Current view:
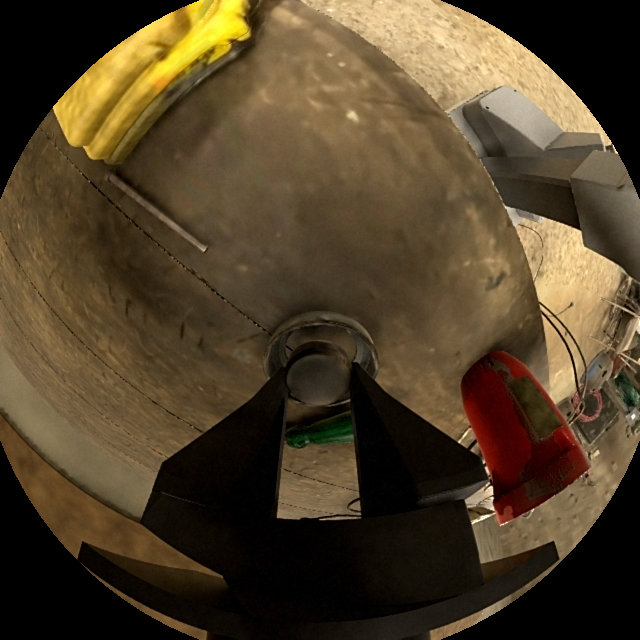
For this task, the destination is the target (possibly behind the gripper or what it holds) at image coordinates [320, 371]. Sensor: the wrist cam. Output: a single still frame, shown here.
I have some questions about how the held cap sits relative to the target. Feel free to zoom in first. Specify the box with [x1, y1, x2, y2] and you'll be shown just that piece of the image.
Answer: [200, 250, 430, 480]
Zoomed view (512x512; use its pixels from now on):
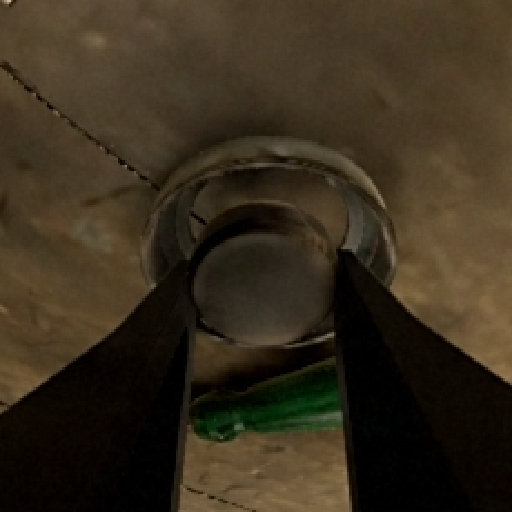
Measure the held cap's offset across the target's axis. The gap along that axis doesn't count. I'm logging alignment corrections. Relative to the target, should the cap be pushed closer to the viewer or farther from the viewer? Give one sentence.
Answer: It should be pushed farther from the viewer.
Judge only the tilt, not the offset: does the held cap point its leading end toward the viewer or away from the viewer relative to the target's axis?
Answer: away
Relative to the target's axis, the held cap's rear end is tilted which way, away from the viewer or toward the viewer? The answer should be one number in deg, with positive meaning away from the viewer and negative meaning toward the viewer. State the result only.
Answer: -10
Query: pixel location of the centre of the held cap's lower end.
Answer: (264, 263)
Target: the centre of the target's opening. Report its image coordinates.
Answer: (268, 271)
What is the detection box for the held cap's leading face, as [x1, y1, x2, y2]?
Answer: [192, 198, 336, 319]
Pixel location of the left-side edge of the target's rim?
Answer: (147, 268)
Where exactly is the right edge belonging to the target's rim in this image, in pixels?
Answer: (390, 270)
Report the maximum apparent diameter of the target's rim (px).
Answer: 244 px
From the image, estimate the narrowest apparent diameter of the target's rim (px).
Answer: 177 px
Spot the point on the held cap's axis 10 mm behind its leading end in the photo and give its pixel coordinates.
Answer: (264, 290)
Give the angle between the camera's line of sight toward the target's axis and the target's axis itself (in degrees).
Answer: 44 degrees
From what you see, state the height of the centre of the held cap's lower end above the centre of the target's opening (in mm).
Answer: 7.1 mm
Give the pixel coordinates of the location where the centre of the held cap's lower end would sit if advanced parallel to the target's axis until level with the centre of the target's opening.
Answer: (264, 242)
